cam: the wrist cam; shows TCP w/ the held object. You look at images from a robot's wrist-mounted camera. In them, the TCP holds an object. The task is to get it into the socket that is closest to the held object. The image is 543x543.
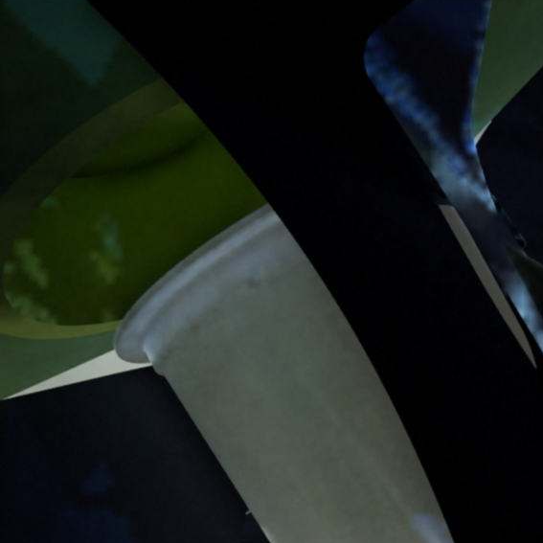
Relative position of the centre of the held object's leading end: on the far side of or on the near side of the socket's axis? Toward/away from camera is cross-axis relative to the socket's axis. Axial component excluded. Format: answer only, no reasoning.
far side
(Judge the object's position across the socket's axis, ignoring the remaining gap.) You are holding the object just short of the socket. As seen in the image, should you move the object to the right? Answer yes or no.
No
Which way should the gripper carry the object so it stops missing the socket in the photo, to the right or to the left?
It should carry it to the left.
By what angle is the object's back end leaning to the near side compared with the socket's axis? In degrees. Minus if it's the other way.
0
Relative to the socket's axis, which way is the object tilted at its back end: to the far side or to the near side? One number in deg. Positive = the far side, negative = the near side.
0
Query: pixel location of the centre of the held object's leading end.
[294, 266]
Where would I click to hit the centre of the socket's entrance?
[225, 221]
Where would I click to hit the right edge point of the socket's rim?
[400, 119]
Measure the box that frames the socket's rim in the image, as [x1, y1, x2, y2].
[3, 61, 400, 324]
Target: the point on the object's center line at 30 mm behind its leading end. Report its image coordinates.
[410, 464]
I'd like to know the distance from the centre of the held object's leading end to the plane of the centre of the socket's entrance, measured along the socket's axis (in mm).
8 mm
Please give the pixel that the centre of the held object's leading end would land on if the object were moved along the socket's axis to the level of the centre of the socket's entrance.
[265, 216]
